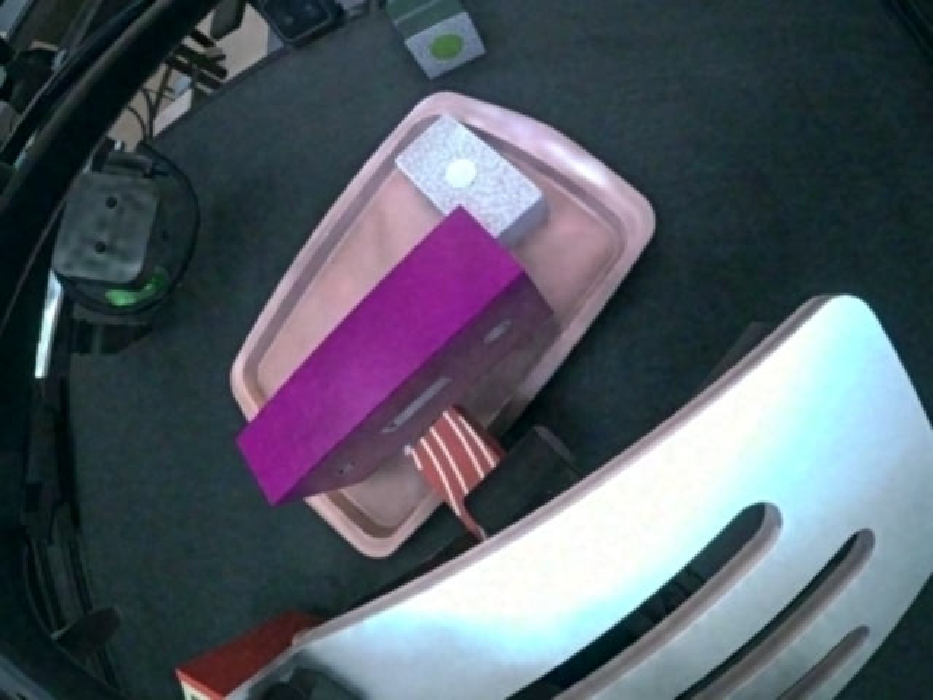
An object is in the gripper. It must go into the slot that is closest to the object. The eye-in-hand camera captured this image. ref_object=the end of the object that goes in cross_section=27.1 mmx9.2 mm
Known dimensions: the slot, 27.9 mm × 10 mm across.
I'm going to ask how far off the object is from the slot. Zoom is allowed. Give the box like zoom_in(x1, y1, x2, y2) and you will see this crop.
zoom_in(340, 370, 490, 520)
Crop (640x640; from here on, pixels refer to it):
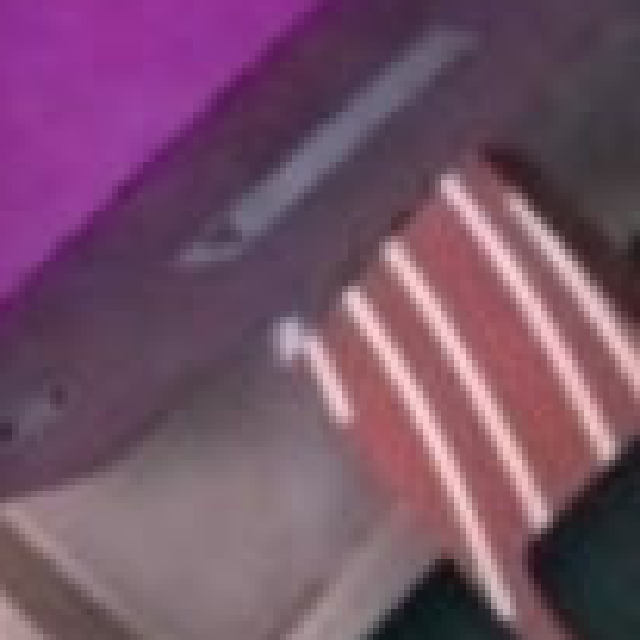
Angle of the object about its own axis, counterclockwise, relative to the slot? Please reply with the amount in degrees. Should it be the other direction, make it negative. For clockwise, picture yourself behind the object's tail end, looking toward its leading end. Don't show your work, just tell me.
6.0
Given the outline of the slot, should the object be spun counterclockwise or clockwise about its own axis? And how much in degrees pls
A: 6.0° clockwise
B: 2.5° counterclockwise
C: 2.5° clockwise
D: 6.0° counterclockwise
A
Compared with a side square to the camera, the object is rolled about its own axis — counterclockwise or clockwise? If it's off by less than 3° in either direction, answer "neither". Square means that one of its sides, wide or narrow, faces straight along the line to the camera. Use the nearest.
Counterclockwise
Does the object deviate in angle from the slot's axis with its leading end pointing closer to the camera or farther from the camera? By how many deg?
Farther, 6.2°
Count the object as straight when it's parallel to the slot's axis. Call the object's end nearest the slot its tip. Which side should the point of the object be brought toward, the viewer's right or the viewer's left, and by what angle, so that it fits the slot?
The viewer's right, 3.4°
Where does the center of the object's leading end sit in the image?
[401, 251]
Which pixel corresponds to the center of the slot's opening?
[325, 150]
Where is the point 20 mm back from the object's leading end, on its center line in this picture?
[548, 420]
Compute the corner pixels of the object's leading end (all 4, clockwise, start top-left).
[471, 145], [520, 142], [339, 346], [284, 358]
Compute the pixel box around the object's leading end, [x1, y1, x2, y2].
[284, 142, 520, 358]
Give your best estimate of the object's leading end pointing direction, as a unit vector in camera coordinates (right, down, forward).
[-0.64, -0.66, 0.38]
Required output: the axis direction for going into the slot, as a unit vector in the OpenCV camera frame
[-0.61, -0.74, 0.29]
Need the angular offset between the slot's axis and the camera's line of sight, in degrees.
74.8°
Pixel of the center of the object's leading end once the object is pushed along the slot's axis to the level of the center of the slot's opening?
[326, 151]
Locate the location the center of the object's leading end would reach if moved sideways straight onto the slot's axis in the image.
[400, 251]
